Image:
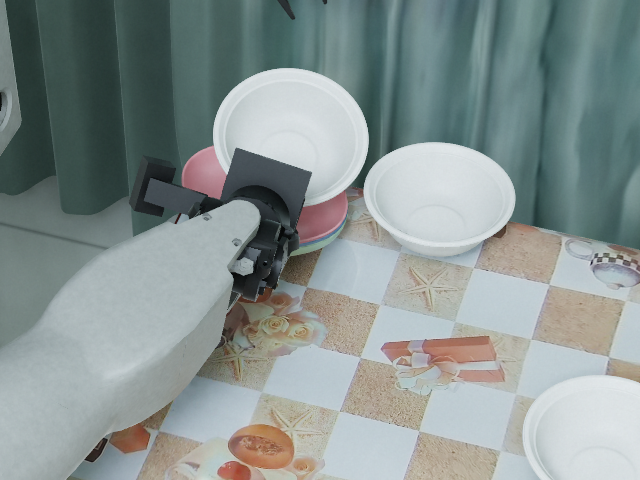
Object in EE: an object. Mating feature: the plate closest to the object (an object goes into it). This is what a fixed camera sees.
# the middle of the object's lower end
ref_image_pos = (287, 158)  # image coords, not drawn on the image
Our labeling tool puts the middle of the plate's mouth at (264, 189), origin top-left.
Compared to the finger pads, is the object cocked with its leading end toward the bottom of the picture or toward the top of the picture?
down

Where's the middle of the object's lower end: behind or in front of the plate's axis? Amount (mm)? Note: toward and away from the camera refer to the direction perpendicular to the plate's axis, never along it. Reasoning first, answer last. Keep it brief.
Leading end at (287, 158), plate at (264, 189)
Gap along the axis ≈ 28.8 mm
Pushed straight in, it lands at (286, 181)
Its miss has a component of 8.2 px away from the viewer
Scale that way ≈ 0.74 px/mm
Offset = 8.2 / 0.74 = 11.1 mm
Final answer: behind, 11.1 mm

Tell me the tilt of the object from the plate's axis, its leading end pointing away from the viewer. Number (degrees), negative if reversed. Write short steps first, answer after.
Leading end at (287, 158)
30 mm back along its center line: (289, 142)
If it were straight, that would be at (287, 133)
The difference has a component of 7.8 px toward the viewer
At about 0.74 px/mm, that's 7.8 / 0.74 = 10.5 mm
Its tail end leans asin(10.5 / 30) = 20° that way, so its leading end points away from the viewer
Final answer: 20

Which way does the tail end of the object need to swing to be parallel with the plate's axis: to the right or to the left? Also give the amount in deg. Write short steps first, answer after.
Leading end at (287, 158)
30 mm back along its center line: (289, 142)
If it were straight, that would be at (287, 133)
The difference has a component of 2.3 px to the right
At about 1.12 px/mm, that's 2.3 / 1.12 = 2.1 mm
Its tail end leans asin(2.1 / 30) = 4° that way, so its leading end points to the left
Final answer: left, 4°

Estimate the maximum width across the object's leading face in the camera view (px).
87 px

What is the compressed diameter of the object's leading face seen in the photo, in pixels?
76 px

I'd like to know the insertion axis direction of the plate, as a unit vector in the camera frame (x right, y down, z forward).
[-0.02, 0.71, 0.70]

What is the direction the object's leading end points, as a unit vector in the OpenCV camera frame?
[-0.10, 0.42, 0.90]

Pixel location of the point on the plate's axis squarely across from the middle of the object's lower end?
(264, 166)
